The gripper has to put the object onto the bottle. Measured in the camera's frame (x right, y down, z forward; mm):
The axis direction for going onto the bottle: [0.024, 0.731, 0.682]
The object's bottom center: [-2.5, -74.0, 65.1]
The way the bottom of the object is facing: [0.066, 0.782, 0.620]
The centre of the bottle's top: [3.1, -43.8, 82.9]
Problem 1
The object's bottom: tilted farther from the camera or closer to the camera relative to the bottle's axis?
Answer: closer
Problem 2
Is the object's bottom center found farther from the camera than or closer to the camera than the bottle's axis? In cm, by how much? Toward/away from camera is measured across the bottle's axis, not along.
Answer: farther, 0.76 cm
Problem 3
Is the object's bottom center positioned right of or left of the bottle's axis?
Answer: left
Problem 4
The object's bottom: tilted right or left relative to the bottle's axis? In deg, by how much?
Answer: right, 2°
